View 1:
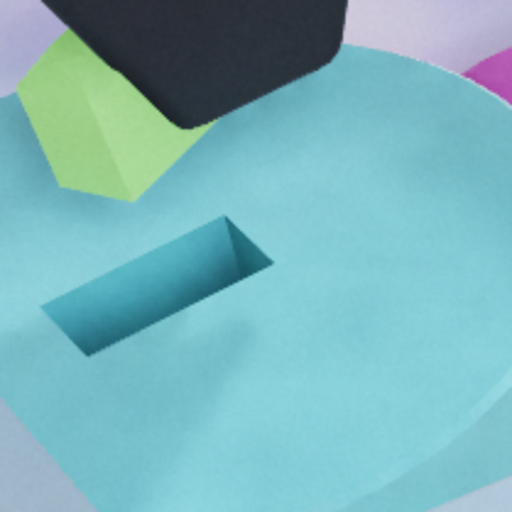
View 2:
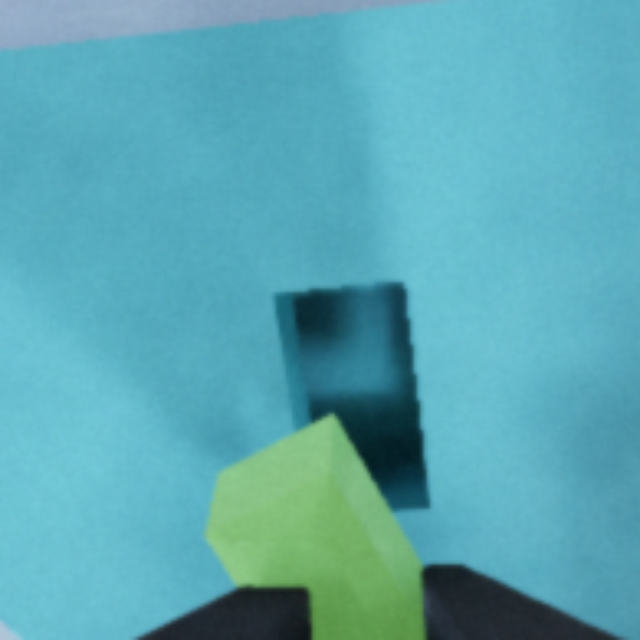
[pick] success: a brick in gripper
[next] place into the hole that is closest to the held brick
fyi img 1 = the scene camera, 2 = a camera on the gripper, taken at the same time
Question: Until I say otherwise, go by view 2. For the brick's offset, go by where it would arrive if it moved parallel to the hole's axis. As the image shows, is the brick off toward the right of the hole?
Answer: Yes

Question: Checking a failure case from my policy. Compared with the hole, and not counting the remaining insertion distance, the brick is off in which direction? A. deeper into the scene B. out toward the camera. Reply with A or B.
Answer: A

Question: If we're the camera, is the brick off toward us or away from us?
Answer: away from us

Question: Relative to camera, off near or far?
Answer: Far

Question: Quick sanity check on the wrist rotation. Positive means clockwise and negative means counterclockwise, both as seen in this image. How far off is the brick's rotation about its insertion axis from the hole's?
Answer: -22°

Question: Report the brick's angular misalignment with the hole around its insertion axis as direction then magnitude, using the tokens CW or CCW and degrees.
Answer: CCW 22

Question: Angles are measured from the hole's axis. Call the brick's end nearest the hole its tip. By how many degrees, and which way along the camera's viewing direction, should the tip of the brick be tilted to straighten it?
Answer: 7° toward the camera

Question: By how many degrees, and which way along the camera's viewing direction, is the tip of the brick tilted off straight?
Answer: 7° away from the camera

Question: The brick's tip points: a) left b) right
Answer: a

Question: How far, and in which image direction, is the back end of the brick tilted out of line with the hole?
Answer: 3° to the right

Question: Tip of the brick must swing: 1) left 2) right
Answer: 2
